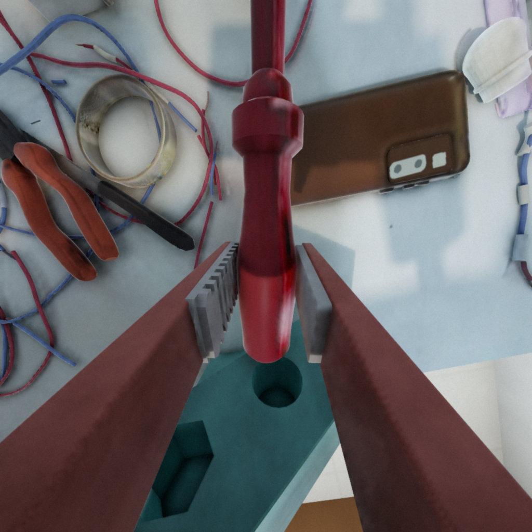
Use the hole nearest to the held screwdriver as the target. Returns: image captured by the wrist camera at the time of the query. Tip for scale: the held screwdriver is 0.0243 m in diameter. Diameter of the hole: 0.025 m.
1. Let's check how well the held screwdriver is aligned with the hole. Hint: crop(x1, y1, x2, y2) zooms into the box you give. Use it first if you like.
crop(90, 150, 400, 460)
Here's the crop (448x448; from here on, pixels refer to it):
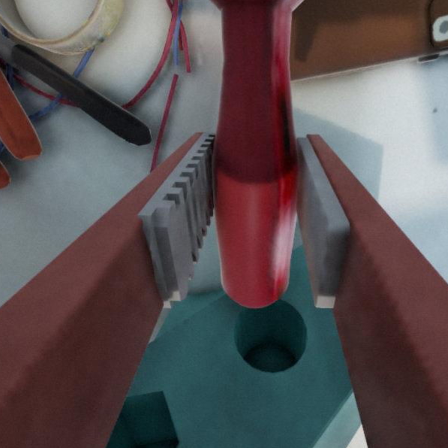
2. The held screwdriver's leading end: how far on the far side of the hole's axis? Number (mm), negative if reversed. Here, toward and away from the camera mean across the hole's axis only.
5.3
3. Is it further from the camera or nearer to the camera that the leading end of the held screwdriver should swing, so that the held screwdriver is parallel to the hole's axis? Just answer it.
further
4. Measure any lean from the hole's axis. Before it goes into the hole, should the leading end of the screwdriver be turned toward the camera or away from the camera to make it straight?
away
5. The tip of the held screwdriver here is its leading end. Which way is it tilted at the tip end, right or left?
left
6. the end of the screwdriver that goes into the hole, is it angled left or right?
left
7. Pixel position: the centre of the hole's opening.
[270, 329]
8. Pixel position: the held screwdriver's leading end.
[254, 287]
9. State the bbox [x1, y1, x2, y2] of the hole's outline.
[233, 297, 307, 372]
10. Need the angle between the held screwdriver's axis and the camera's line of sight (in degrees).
44
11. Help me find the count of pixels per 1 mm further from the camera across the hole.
2.9
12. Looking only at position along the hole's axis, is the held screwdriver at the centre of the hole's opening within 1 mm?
no
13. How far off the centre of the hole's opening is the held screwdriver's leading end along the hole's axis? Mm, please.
14.1 mm
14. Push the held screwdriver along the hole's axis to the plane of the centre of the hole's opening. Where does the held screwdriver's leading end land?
[255, 315]
